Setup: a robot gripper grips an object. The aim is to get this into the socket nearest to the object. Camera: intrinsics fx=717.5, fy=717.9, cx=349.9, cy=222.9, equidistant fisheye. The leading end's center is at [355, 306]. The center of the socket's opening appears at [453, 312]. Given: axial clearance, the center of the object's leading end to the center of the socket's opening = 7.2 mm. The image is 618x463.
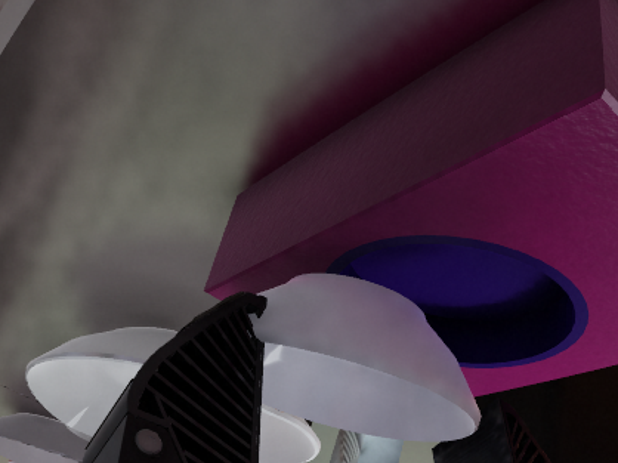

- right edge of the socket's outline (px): [570, 332]
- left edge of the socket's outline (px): [334, 290]
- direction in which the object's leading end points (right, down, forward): [0.25, -0.86, 0.45]
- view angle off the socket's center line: 62°
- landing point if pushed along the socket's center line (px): [361, 281]
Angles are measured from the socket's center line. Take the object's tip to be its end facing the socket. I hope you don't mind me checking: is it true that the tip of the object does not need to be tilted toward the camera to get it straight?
Yes
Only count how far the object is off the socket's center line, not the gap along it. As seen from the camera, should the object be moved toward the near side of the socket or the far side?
far
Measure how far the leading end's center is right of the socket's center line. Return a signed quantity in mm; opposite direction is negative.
-24.6
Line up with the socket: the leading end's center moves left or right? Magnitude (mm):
24.6 mm right
